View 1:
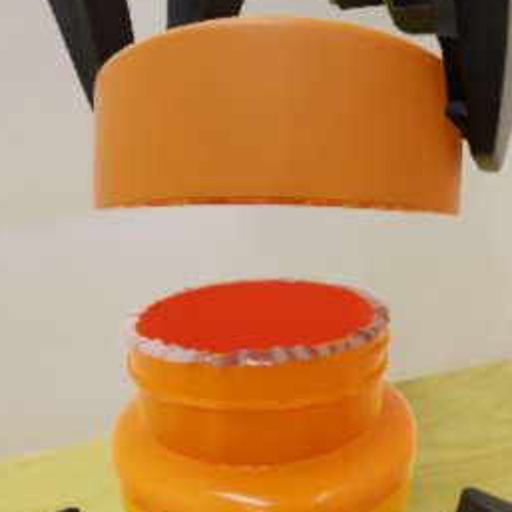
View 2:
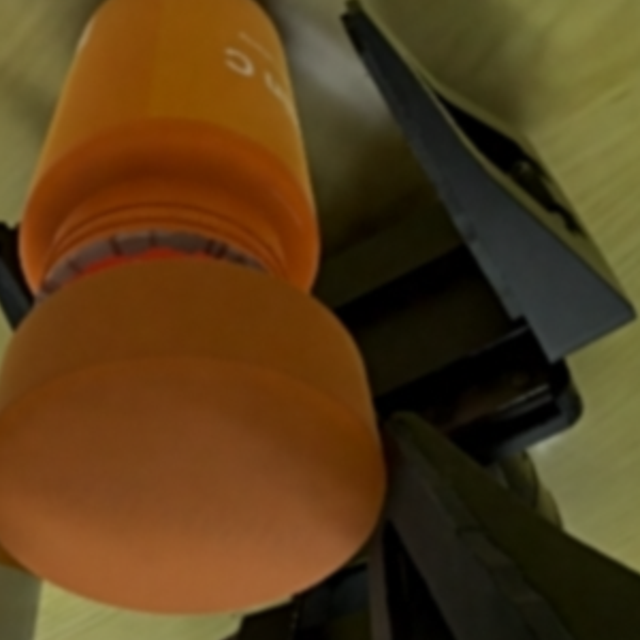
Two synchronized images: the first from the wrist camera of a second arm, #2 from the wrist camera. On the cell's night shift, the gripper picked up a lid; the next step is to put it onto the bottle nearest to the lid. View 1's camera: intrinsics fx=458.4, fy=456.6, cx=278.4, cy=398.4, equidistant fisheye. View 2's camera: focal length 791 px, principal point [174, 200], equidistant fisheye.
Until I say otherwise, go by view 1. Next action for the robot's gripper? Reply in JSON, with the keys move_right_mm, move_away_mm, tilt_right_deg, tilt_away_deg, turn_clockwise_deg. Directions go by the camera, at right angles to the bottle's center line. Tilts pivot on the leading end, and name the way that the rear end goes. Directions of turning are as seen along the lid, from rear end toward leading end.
{"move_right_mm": -3.5, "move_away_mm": 0.3, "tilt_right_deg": -3, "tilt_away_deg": -4, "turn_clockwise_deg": 0}
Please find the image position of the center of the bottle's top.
[256, 306]
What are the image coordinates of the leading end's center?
[276, 203]
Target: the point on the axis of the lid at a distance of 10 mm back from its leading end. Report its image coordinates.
[277, 135]
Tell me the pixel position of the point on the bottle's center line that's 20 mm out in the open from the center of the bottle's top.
[249, 172]
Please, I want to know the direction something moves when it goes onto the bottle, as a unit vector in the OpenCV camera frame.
[0.04, 0.88, 0.47]
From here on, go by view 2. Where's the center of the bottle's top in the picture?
[164, 338]
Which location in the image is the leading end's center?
[181, 409]
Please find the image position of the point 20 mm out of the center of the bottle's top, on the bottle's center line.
[157, 443]
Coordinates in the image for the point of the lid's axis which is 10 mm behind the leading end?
[180, 463]
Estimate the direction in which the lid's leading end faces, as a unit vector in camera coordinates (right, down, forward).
[0.02, -0.49, 0.87]
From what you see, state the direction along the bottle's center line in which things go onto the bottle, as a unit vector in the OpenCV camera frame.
[0.03, -0.57, 0.82]
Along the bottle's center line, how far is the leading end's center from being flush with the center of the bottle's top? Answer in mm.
15 mm
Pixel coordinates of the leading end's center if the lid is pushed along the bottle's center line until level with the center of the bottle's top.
[184, 331]
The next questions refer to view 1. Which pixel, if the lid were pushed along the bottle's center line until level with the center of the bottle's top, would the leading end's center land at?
[280, 305]
